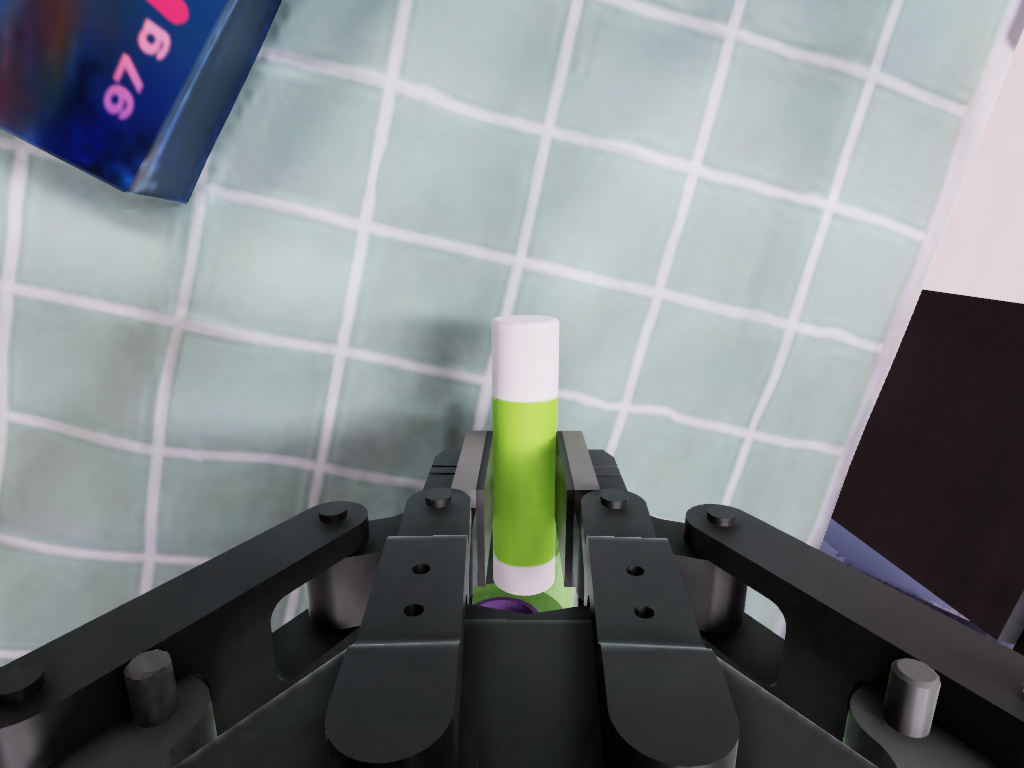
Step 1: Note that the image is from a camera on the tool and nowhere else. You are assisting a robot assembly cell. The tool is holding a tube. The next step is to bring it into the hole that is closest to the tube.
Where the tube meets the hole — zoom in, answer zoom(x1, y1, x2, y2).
zoom(350, 310, 760, 720)
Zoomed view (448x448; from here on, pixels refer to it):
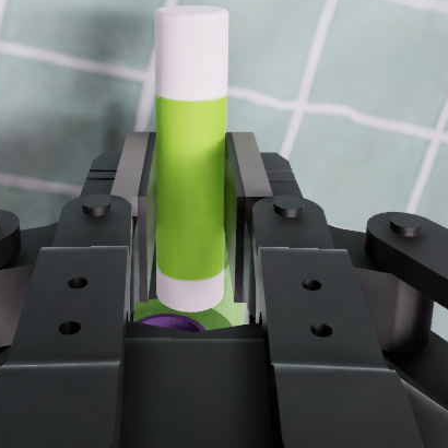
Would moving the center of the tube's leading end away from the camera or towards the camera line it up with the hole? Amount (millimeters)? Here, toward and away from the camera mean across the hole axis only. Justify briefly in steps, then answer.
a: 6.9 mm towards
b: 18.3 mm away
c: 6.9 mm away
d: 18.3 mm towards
Leading end at (190,295), hole at (166,338)
Gap along the axis ≈ 7.3 mm
Pushed straight in, it lands at (189,321)
Its miss has a component of 17.5 px away from the camera
Scale that way ≈ 2.53 px/mm
Offset = 17.5 / 2.53 = 6.9 mm
Answer: a
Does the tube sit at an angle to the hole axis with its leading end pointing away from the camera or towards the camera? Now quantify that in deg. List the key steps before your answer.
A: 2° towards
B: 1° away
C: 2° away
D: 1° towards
If it were straight, the tube would be seen about 58° from end-on
It's seen about 60° from end-on
Its rear end leans 60 - 58 = 2° away from the camera, so its leading end points towards the camera
Answer: A
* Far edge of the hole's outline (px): (166,316)
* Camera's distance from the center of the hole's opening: 17.2 cm
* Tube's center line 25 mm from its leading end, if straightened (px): (190,200)
